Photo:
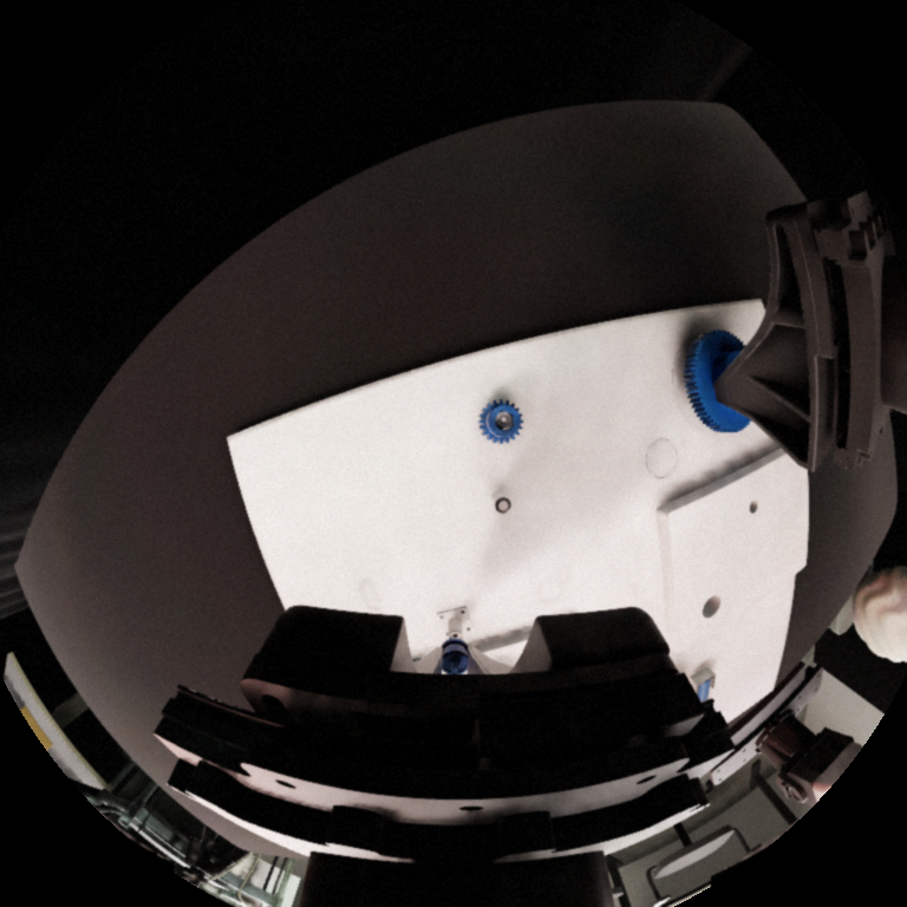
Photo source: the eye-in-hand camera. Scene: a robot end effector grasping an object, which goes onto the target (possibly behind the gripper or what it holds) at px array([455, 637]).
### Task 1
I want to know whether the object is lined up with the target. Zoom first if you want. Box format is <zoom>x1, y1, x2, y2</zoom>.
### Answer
<zoom>390, 590, 510, 710</zoom>
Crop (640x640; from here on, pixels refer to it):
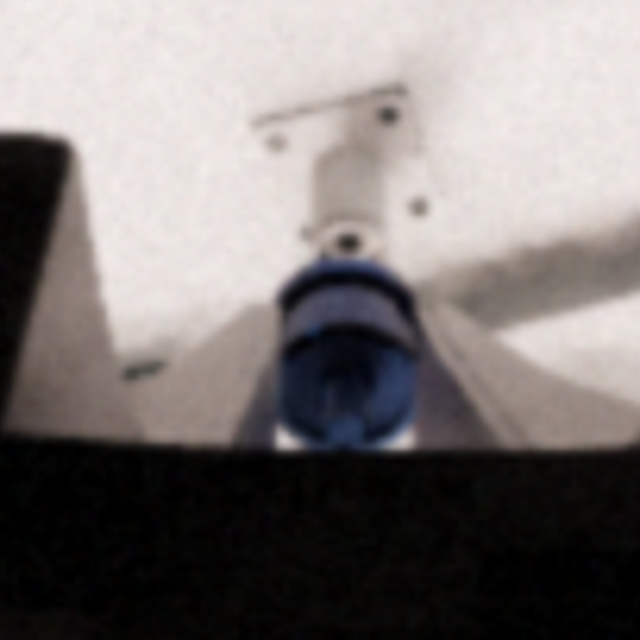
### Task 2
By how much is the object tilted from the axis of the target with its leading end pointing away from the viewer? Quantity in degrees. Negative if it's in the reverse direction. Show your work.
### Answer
If it were straight, the object would be seen about 36° from end-on
It's seen about 24° from end-on
Its tail end leans 36 - 24 = 12° toward the viewer, so its leading end points away from the viewer
Final answer: 12
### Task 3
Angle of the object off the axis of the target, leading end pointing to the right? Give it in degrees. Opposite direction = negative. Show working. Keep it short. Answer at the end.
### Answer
Leading end at (345, 324)
20 mm back along its center line: (347, 419)
If it were straight, that would be at (347, 460)
The difference has a component of 0.9 px to the right
At about 12.45 px/mm, that's 0.9 / 12.45 = 0.1 mm
Its tail end leans asin(0.1 / 20) = 0° that way
Final answer: 0
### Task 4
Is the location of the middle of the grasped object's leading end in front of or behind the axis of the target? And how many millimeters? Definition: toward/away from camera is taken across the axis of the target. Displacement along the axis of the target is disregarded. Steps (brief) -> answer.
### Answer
Leading end at (345, 324), target at (349, 252)
Gap along the axis ≈ 17.8 mm
Pushed straight on, it lands at (343, 222)
Its miss has a component of 29.9 px toward the viewer
Scale that way ≈ 8.18 px/mm
Offset = 29.9 / 8.18 = 3.7 mm
Final answer: In front, 3.7 mm
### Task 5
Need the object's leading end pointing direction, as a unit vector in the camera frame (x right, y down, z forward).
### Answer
[-0.01, 0.15, 0.99]
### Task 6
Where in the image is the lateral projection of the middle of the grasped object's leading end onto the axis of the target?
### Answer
(352, 355)
